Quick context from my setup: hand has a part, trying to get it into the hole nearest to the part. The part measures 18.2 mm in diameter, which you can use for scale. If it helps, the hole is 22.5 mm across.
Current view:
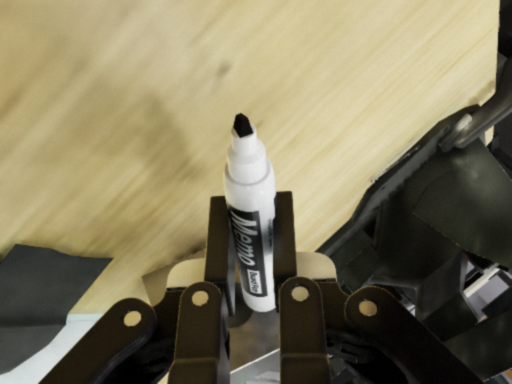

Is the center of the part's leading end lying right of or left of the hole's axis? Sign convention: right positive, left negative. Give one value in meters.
0.016

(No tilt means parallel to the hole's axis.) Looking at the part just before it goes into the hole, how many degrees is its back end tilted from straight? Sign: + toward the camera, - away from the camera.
-5°

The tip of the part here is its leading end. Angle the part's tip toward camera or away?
away
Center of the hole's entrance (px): [230, 304]
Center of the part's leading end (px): [262, 293]
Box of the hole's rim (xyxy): [207, 282, 254, 327]
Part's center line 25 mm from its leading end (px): [259, 269]
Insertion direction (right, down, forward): [0.05, 0.52, 0.85]
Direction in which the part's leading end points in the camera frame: [0.06, 0.59, 0.80]
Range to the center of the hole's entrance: 22.2 cm
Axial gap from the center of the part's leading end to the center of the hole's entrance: 0.008 m
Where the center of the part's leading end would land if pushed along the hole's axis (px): [263, 299]
